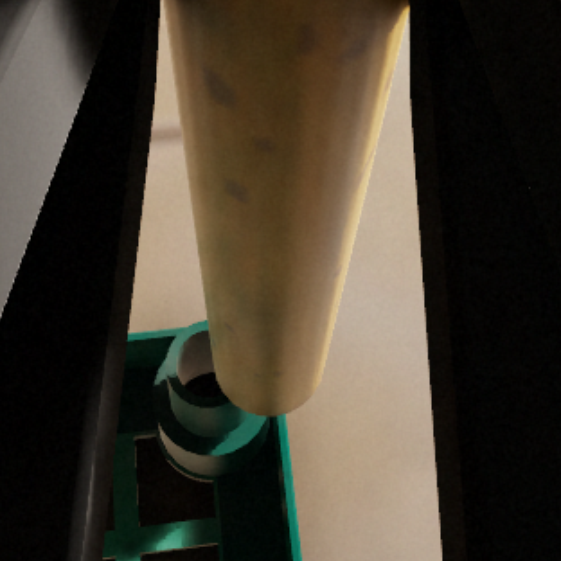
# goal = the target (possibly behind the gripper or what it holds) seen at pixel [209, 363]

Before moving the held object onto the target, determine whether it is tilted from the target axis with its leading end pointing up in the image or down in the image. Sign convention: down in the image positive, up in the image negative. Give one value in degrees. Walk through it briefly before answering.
Leading end at (269, 358)
50 mm back along its center line: (273, 279)
If it were straight, that would be at (275, 261)
The difference has a component of 17.1 px down in the image
At about 6.93 px/mm, that's 17.1 / 6.93 = 2.5 mm
Its top leans asin(2.5 / 50) = 3° that way, so its leading end points up in the image
Final answer: -3

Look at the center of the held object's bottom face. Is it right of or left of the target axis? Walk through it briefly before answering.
Leading end at (269, 358), target at (209, 363)
Gap along the axis ≈ 4.5 mm
Pushed straight on, it lands at (268, 365)
Its miss has a component of 59.6 px right
Scale that way ≈ 5.59 px/mm
Offset = 59.6 / 5.59 = 10.7 mm
Final answer: right

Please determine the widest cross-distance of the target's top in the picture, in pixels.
89 px

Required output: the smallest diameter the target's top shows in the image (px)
85 px

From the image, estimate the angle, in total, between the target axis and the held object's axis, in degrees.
3°
